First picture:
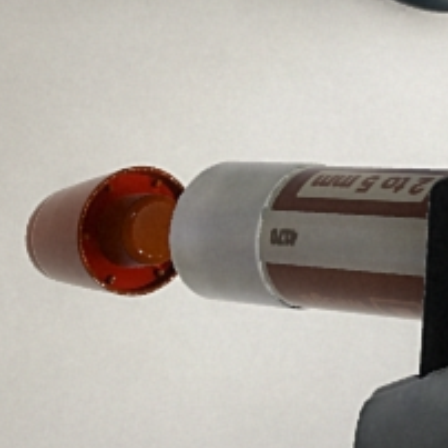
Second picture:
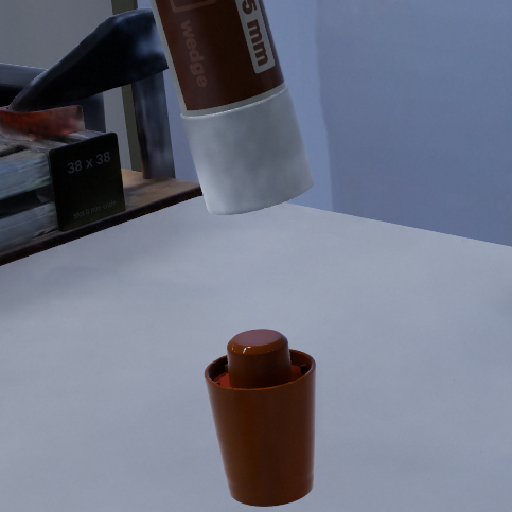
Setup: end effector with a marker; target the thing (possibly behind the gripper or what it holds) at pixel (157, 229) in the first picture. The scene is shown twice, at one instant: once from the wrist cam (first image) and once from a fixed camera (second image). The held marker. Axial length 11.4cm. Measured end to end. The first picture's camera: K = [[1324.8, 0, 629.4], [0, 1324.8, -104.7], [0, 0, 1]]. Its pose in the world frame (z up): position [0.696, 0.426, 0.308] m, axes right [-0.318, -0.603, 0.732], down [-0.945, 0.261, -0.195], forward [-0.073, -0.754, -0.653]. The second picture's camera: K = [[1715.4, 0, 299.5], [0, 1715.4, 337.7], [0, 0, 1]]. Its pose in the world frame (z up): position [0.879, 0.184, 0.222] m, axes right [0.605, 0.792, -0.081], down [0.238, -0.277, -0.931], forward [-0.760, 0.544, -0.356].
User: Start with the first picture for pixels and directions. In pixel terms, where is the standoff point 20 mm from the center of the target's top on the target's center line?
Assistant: [230, 224]
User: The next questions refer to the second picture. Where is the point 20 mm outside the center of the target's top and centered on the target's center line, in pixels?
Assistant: [245, 222]
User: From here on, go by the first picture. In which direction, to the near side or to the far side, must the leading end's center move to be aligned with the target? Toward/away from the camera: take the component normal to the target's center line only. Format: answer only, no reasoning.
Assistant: far side
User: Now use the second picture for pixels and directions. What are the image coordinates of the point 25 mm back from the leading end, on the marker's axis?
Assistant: [219, 48]
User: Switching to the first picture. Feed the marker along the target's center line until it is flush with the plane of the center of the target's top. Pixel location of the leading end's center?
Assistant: [137, 234]
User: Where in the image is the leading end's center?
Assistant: [224, 229]
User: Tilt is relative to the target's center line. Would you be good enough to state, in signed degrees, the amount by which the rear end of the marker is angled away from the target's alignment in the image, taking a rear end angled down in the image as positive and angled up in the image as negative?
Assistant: +5°
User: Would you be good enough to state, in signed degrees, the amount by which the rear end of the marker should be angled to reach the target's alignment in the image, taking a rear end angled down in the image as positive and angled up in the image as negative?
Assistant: -5°
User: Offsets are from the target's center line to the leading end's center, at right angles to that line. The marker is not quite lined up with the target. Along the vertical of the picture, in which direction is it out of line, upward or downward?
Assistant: Downward
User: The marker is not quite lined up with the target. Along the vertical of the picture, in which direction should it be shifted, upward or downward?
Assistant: Upward
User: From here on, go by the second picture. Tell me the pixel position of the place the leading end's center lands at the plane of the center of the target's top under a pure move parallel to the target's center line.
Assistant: [274, 333]
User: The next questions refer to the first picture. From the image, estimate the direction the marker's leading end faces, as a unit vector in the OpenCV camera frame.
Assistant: [-0.83, 0.09, 0.54]
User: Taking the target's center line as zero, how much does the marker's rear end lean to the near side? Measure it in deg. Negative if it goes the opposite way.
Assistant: -9
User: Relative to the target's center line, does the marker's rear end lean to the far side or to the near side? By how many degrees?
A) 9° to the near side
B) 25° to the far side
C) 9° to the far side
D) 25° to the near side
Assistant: C
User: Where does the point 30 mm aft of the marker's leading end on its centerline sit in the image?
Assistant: [390, 241]
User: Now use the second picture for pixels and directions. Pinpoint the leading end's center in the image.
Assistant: [261, 197]
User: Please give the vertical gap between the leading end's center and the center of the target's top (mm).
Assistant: 23.7 mm
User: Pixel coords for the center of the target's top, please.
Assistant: [256, 337]
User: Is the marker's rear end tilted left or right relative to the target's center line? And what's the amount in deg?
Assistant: left, 10°
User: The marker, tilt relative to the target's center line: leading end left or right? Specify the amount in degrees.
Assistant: right, 10°
